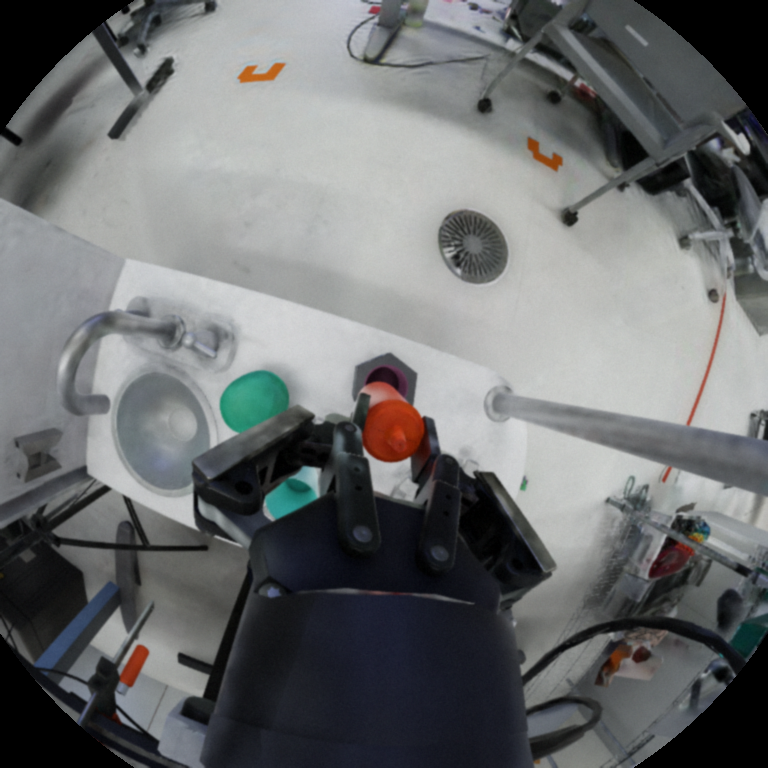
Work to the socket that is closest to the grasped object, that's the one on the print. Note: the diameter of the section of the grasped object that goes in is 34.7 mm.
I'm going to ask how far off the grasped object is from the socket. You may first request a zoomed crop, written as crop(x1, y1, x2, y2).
crop(350, 330, 460, 440)
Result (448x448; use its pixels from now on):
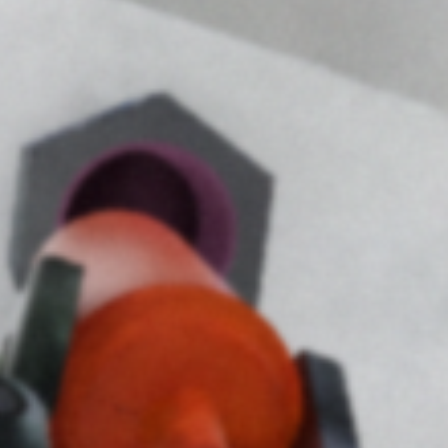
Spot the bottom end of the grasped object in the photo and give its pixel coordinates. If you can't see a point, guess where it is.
(114, 298)
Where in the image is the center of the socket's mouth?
(147, 233)
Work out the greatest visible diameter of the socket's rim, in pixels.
169
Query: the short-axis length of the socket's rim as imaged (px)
166
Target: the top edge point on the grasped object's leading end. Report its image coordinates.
(115, 210)
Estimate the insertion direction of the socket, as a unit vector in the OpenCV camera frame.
[-0.13, -0.06, 0.99]
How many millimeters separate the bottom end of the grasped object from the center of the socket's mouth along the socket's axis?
Unclear from nearly end-on: probably 8 to 37 mm. A look from the side would help.
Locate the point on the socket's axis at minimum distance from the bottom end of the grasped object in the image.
(166, 243)
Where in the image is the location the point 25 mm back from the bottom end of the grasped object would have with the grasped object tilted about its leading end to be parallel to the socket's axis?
(130, 315)
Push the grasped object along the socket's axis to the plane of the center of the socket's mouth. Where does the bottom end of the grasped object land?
(100, 282)
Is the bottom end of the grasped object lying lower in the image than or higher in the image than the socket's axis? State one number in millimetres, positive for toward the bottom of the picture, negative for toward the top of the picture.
10.7
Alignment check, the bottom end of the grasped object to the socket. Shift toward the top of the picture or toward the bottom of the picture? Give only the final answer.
up
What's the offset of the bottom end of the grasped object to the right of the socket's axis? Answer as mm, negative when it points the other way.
-10.3
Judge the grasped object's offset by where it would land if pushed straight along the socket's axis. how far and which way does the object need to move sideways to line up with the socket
10.3 mm right
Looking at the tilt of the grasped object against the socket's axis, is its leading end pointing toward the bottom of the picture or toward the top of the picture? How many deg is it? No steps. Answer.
4° up
